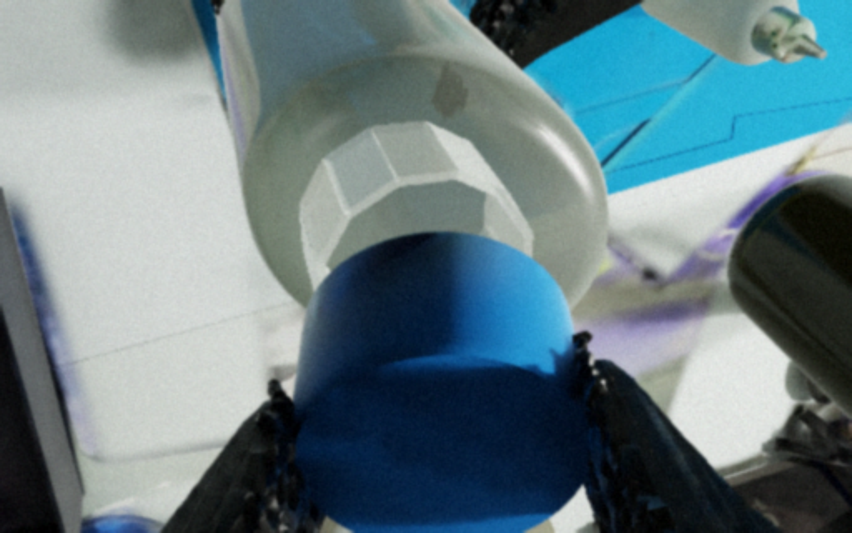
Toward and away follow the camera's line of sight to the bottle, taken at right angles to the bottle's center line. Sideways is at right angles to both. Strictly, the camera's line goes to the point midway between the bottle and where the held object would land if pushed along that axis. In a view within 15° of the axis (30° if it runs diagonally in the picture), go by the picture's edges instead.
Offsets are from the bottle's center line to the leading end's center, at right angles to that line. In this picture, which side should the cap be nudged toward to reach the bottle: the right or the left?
It should be nudged toward the right.
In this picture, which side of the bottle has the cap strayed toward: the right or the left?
It has strayed toward the left.
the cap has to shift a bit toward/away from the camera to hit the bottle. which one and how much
toward, 7 mm
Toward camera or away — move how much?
7 mm toward the camera.
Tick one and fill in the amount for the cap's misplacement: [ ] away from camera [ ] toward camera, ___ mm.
Away from camera, 7 mm
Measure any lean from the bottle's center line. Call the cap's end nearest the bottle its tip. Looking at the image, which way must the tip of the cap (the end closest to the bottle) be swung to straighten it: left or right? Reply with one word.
left
